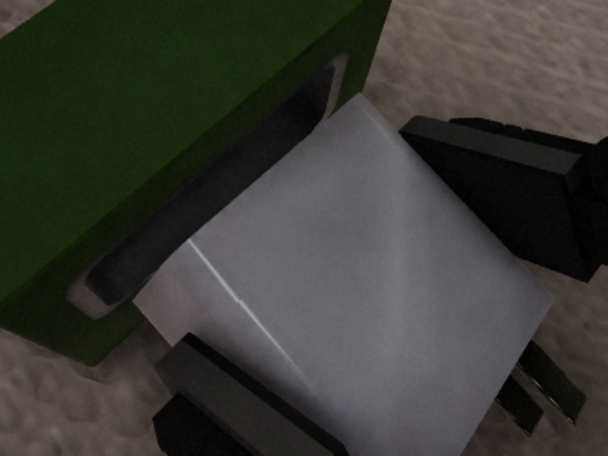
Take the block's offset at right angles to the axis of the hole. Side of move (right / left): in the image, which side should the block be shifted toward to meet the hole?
Left

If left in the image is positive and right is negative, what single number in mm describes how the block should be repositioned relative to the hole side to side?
+3.4 mm

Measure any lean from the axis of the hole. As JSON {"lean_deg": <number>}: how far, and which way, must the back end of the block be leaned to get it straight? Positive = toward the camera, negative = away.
{"lean_deg": 8}

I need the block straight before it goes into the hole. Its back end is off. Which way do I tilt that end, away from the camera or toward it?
Toward the camera.
